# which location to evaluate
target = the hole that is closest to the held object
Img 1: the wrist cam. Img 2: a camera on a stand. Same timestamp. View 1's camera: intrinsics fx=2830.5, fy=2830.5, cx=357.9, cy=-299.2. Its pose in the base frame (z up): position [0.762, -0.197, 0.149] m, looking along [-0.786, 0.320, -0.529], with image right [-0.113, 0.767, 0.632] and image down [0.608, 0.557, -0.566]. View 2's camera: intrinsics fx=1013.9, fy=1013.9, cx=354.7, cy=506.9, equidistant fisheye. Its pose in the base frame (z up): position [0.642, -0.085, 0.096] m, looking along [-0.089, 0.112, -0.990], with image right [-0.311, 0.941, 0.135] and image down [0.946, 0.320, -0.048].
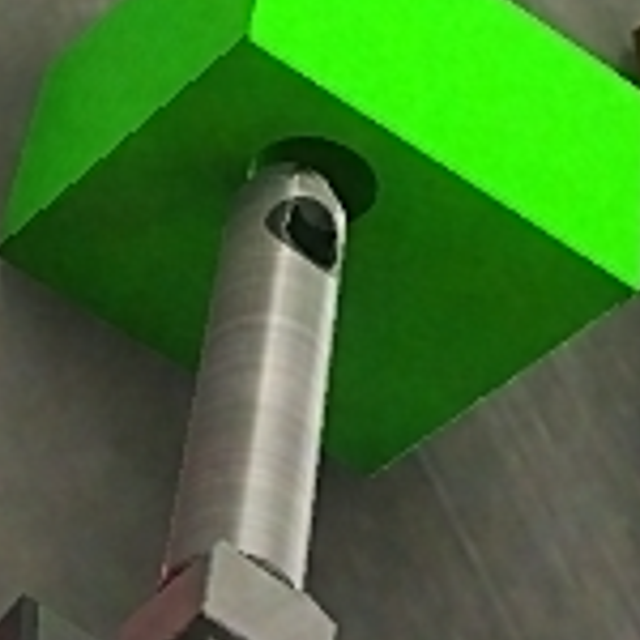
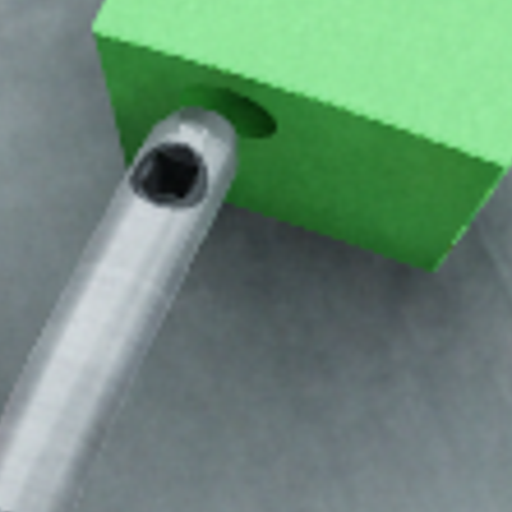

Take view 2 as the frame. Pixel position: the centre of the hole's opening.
(227, 112)
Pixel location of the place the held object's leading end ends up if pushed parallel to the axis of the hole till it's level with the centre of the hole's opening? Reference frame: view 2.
(213, 111)
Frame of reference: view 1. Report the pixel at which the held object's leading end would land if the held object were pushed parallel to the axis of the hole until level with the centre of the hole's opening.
(292, 178)
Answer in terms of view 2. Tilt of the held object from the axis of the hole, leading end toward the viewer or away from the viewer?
away
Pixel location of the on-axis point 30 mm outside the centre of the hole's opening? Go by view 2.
(124, 375)
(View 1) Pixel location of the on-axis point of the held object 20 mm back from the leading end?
(266, 354)
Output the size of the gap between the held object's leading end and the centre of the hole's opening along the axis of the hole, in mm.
2
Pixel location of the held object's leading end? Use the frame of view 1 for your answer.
(289, 194)
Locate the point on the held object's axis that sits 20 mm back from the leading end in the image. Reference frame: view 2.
(124, 282)
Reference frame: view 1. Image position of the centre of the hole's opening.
(313, 182)
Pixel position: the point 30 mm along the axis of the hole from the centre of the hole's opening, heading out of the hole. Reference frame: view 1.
(263, 472)
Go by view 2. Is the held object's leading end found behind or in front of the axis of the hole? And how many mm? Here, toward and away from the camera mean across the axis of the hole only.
1 mm behind
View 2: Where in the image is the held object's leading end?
(207, 125)
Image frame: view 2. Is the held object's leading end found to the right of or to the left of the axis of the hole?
left
